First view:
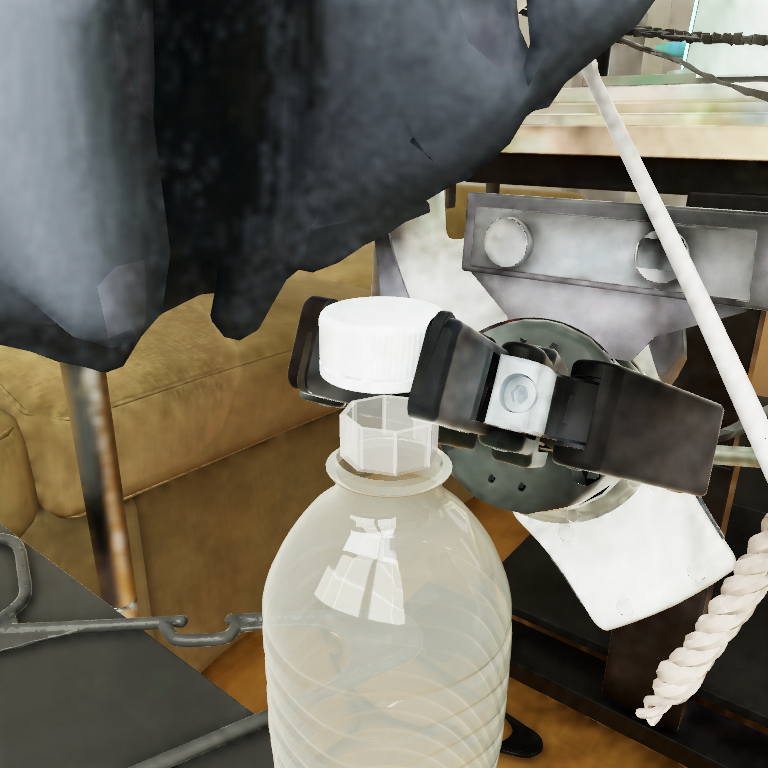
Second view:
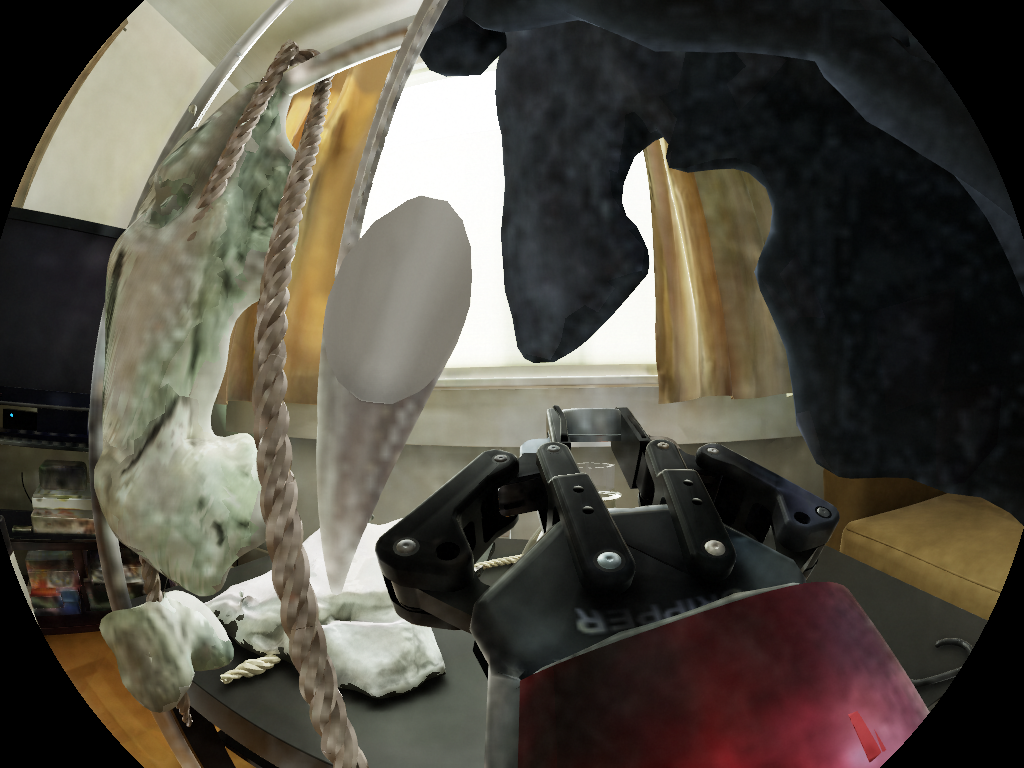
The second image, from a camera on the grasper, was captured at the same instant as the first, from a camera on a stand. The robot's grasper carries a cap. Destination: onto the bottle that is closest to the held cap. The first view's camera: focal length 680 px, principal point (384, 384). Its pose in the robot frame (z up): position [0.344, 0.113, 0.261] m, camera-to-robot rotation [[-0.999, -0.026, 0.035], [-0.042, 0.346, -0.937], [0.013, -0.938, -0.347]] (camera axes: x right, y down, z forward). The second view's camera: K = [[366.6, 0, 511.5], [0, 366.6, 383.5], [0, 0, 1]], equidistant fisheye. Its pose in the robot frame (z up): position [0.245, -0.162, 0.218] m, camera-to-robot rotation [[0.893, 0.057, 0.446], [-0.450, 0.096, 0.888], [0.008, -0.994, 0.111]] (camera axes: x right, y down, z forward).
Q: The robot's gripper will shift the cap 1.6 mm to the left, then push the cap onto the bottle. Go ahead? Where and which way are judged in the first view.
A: No. That move goes the wrong way. Move the cap 1.6 mm to the right. Then guide it straight on.
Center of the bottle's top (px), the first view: (389, 412)
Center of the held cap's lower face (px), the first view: (383, 370)
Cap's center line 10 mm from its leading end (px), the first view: (383, 328)
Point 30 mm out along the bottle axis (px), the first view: (391, 285)
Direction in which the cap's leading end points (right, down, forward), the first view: [-0.01, 0.93, 0.36]
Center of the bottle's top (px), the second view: (588, 465)
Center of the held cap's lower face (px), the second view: (590, 441)
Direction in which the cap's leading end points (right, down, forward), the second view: [0.00, 0.99, -0.13]
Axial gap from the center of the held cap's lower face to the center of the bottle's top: 10.8 mm
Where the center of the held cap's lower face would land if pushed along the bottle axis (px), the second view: (589, 464)
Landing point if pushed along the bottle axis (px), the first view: (382, 414)
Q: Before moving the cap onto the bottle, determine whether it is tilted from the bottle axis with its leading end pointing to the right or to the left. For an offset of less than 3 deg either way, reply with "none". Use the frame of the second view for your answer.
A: none
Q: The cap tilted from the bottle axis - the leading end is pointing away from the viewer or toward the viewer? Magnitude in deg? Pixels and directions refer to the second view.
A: Toward, 1 deg
